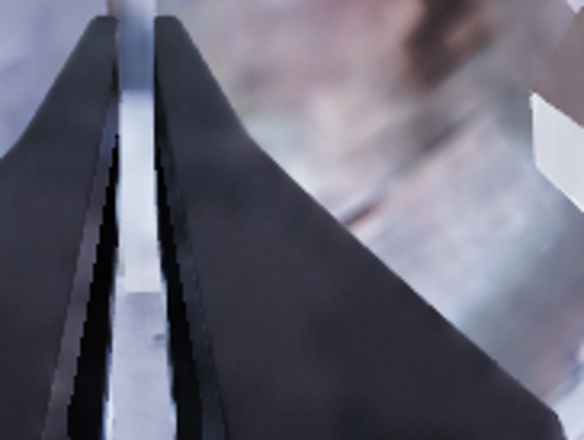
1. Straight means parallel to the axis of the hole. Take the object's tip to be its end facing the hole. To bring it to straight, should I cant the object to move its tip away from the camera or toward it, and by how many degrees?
Tip away from the camera, 2.5°
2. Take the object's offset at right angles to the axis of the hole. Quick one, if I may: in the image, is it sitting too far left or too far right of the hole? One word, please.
left
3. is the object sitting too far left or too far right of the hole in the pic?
too far left
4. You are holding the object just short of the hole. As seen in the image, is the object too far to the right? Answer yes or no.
No
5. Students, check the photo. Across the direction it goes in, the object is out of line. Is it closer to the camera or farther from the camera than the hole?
Farther
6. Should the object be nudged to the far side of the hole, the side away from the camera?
No
